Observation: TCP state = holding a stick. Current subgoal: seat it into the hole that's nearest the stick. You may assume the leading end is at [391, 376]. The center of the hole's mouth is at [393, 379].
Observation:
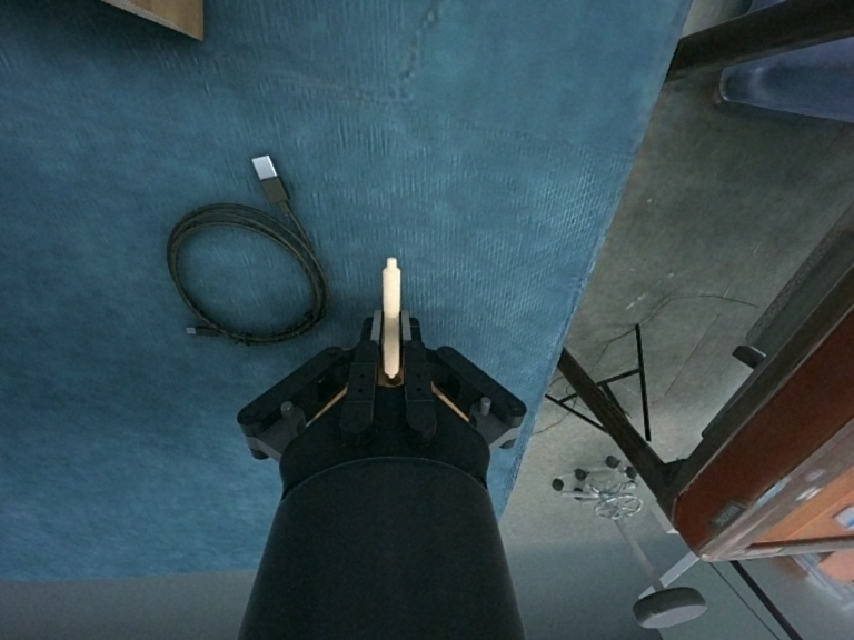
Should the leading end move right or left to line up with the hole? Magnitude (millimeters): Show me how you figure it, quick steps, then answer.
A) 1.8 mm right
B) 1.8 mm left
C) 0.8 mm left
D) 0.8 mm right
Leading end at [391, 376], hole at [393, 379]
Gap along the axis ≈ 1.4 mm
Pushed straight in, it lands at [391, 377]
Its miss has a component of 2.3 px left
Scale that way ≈ 1.26 px/mm
Offset = 2.3 / 1.26 = 1.8 mm
Answer: A
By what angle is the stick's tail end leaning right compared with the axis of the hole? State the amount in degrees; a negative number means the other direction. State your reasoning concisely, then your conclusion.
Leading end at [391, 376]
50 mm back along its center line: [391, 324]
If it were straight, that would be at [393, 323]
The difference has a component of 2.1 px left
At about 1.41 px/mm, that's 2.1 / 1.41 = 1.5 mm
Its tail end leans asin(1.5 / 50) = 2° that way, so its leading end points right
Answer: -2
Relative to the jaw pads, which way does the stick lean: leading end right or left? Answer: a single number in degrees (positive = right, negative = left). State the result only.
0
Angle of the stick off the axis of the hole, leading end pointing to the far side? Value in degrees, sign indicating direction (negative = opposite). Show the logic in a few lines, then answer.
Leading end at [391, 376]
50 mm back along its center line: [391, 324]
If it were straight, that would be at [393, 323]
The difference has a component of 1.5 px to the near side
At about 0.73 px/mm, that's 1.5 / 0.73 = 2.1 mm
Its tail end leans asin(2.1 / 50) = 2° that way, so its leading end points to the far side
Answer: +2
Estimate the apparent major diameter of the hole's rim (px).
16 px
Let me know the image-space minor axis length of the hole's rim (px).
11 px
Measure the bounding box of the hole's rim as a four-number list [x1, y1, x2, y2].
[385, 374, 401, 385]
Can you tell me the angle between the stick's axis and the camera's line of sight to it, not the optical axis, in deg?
46 degrees
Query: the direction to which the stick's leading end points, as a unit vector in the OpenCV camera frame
[-0.07, 0.84, 0.54]
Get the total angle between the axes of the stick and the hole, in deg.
3 degrees
